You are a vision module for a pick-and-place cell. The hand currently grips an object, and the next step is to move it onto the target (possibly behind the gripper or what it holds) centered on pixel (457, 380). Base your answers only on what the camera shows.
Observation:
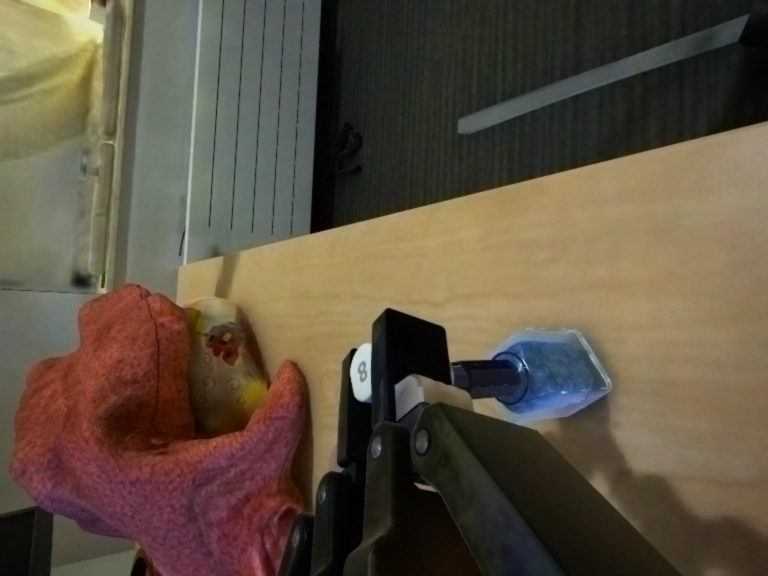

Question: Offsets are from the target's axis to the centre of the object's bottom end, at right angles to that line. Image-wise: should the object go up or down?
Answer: Down

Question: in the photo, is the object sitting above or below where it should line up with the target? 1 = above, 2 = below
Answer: 1

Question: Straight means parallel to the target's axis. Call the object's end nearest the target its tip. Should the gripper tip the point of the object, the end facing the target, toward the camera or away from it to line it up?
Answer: Away from it

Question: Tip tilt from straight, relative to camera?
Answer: 3° toward the camera.

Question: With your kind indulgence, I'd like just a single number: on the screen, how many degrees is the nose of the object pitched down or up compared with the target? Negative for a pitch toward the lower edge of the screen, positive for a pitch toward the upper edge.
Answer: -7°

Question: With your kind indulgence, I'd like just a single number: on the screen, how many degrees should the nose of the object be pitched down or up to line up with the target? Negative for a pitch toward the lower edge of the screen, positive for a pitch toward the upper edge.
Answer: +7°

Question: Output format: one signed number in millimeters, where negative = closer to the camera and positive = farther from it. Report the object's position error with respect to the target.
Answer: 1.5

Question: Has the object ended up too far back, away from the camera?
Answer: Yes
